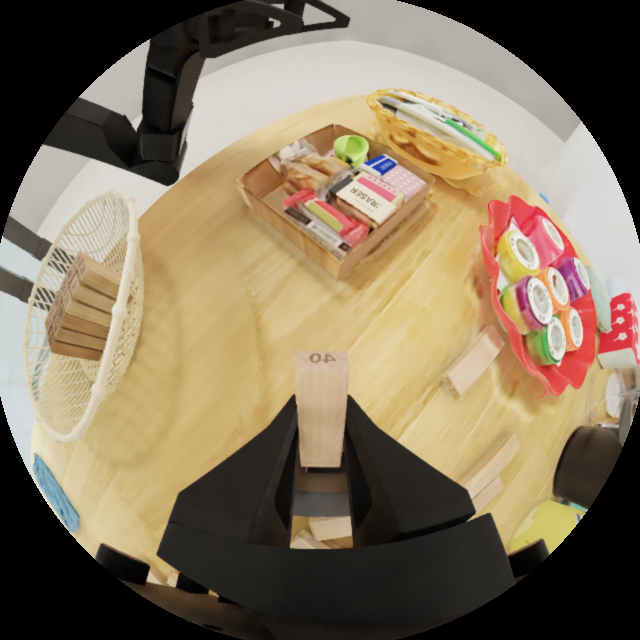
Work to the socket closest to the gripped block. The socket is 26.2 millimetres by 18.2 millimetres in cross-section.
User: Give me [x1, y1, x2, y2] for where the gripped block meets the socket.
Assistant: [230, 290, 450, 510]
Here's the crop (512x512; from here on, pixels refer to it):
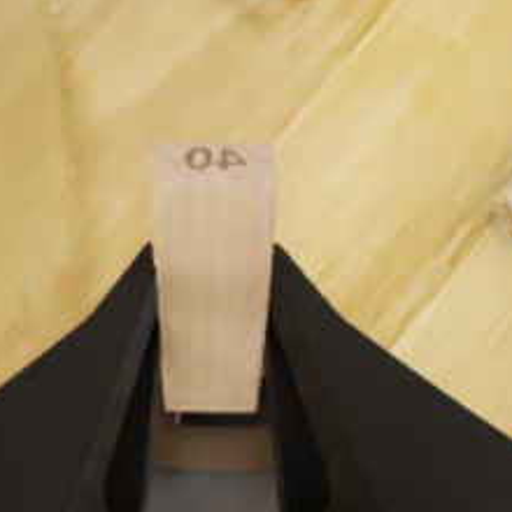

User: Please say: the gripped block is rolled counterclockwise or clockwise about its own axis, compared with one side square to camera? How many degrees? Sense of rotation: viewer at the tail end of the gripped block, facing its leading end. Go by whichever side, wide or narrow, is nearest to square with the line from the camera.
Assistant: 0°

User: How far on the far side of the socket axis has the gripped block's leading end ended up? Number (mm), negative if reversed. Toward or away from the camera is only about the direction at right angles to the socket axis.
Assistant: -1.0

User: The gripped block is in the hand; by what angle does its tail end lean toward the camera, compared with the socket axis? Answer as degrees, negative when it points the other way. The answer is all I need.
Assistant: 8

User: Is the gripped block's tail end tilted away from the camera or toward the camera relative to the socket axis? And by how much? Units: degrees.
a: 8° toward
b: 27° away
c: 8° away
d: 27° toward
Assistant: a

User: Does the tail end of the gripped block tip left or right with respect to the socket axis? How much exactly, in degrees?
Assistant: 0°

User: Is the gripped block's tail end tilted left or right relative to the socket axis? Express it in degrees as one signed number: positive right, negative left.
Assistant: 0
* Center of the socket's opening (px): (230, 400)
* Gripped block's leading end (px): (211, 392)
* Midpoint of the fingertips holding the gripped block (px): (212, 264)
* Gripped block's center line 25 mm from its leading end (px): (212, 324)
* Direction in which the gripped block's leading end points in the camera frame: [-0.01, 0.95, 0.31]
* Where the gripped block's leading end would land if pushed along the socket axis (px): (211, 402)
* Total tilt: 8°
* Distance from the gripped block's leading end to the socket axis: 4.9 mm
